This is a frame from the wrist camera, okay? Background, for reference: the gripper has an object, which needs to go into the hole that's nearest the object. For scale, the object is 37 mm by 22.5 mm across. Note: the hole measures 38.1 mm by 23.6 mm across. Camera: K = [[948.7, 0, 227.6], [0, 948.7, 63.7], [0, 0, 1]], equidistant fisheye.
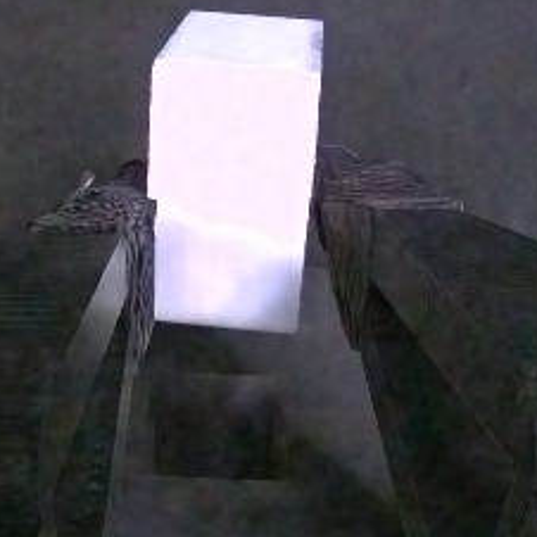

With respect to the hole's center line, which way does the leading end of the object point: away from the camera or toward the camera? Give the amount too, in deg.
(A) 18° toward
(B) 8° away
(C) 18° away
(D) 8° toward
B
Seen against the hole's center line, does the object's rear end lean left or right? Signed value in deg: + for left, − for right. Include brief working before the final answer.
Leading end at (232, 275)
30 mm back along its center line: (244, 95)
If it were straight, that would be at (242, 89)
The difference has a component of 1.9 px right
At about 6.62 px/mm, that's 1.9 / 6.62 = 0.3 mm
Its rear end leans asin(0.3 / 30) = 1° that way, so its leading end points left
Final answer: -1
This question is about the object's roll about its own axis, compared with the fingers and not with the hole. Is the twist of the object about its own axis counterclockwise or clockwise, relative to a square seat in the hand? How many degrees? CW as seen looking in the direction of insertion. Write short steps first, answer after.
Across its leading end, its midline runs from (164, 268) to (300, 281)
Square in the fingers, that would run from (163, 272) to (300, 276)
So it's rolled about 8° clockwise
Final answer: clockwise, 8°
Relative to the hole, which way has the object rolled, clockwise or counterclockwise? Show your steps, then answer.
Across its leading end, its midline runs from (164, 268) to (300, 281)
Matched to the hole, that would run from (164, 271) to (300, 278)
So it's rolled about 5° clockwise
Final answer: clockwise
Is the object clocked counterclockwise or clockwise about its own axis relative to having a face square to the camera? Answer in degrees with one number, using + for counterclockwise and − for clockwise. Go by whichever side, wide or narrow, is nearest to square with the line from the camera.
-4
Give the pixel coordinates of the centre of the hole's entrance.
(215, 420)
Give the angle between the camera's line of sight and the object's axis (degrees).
63°
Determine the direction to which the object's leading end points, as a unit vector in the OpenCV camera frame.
[-0.06, 0.97, 0.25]
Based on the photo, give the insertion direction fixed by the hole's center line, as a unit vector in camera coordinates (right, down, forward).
[-0.05, 0.99, 0.12]
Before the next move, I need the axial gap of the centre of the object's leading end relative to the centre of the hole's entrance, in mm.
27.7 mm
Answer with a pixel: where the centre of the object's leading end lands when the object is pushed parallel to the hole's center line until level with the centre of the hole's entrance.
(223, 426)
